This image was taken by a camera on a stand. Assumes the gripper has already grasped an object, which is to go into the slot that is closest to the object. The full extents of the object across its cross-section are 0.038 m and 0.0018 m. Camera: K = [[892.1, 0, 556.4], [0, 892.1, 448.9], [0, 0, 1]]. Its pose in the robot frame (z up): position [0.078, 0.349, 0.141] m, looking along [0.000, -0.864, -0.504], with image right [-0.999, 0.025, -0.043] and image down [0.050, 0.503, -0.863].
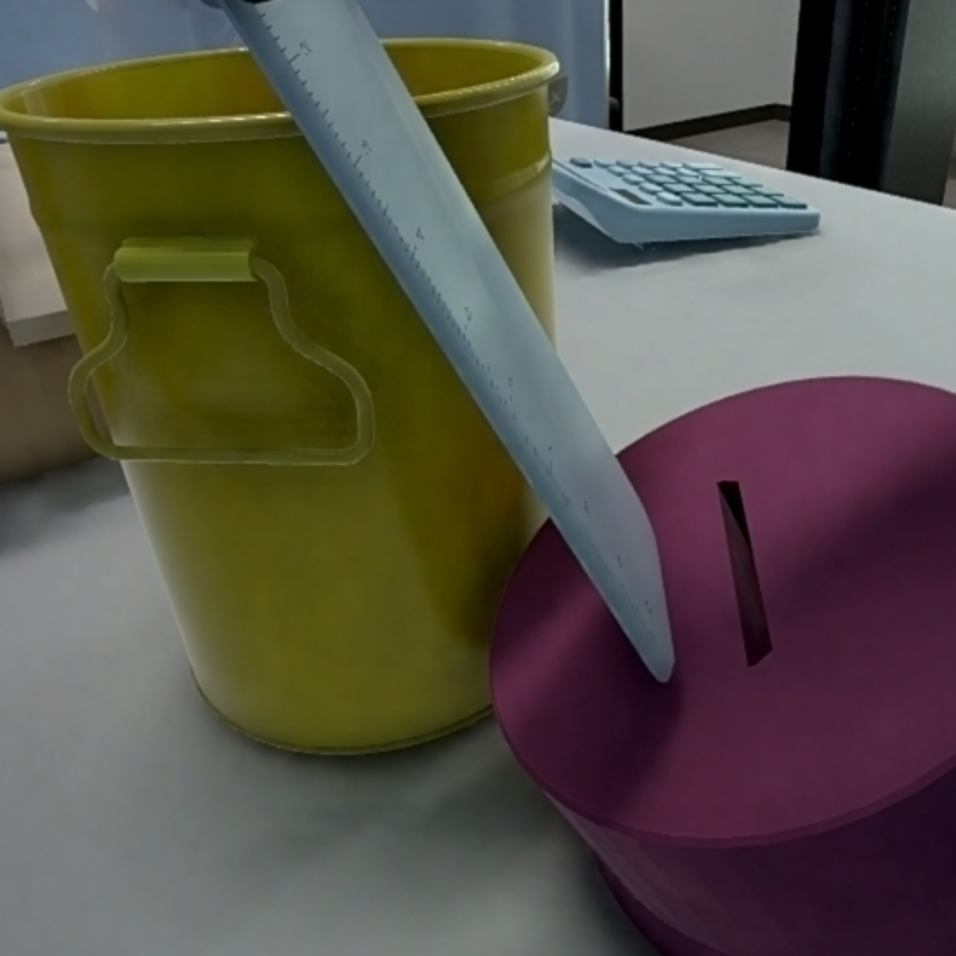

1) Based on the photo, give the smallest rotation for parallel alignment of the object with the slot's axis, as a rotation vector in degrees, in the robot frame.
[-1, 0, 0]
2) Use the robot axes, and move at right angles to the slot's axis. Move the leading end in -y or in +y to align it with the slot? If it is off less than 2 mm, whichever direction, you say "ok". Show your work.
Move right ≈ 13.9 mm, along [-0.89, -0.16, 0.42]
Move away from the camera ≈ 1.2 mm, along [0.18, -0.98, 0.00]
y: 13.9 × -0.16 + 1.2 × -0.98 = -3.4 mm
Final answer: -y
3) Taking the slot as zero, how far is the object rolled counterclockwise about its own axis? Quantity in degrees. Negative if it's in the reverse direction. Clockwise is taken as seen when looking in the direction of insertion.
4
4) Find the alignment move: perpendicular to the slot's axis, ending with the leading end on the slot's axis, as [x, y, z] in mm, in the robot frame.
[-12.2, -3.5, 5.8]
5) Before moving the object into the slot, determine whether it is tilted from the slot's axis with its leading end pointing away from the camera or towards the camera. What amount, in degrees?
Towards, 1°
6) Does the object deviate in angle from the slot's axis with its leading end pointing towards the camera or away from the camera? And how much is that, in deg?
Towards, 1°
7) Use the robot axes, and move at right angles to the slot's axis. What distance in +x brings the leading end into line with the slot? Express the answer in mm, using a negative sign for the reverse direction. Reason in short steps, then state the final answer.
Move right ≈ 13.9 mm, along [-0.89, -0.16, 0.42]
Move away from the camera ≈ 1.2 mm, along [0.18, -0.98, 0.00]
x: 13.9 × -0.89 + 1.2 × 0.18 = -12.2 mm
Final answer: -12.2
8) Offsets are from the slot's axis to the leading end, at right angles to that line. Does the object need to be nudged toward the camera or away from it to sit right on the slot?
Away from it
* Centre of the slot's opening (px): (742, 560)
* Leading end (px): (663, 605)
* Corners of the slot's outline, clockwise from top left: (717, 483), (738, 476), (774, 659), (747, 667)
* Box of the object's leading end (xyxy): [650, 541, 677, 685]
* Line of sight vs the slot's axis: 47°
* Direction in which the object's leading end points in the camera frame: [0.45, 0.74, 0.50]
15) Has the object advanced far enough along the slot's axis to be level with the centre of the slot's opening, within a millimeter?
Yes
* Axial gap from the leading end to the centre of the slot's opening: 0.7 mm
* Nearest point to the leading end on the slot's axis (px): (740, 557)
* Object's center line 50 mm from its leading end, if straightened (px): (507, 348)
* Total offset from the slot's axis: 13.9 mm
